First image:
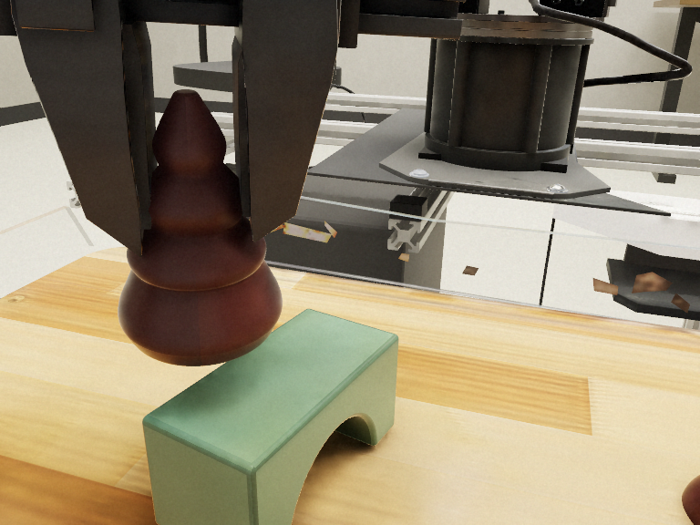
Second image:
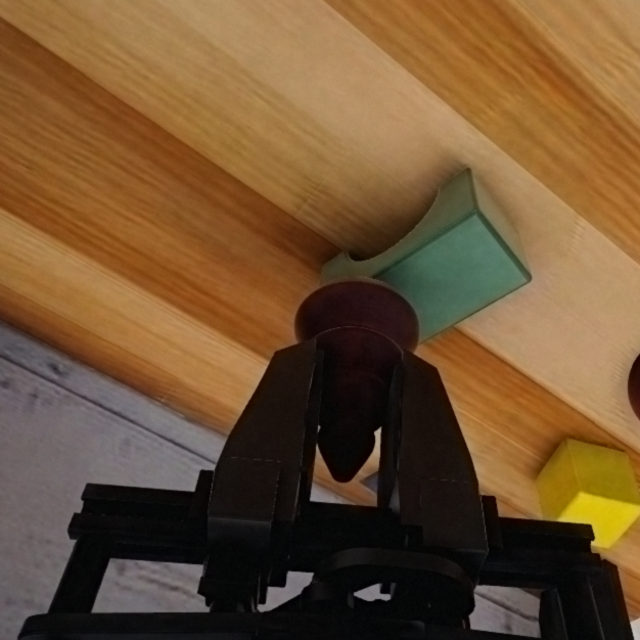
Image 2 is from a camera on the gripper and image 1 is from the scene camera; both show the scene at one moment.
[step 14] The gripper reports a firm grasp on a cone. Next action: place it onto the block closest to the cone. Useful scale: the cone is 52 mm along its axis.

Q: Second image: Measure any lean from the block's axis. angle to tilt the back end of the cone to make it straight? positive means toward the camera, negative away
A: +7°
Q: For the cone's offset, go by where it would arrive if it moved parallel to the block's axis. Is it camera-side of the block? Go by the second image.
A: Yes.
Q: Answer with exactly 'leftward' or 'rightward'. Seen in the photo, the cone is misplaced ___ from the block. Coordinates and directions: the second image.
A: leftward
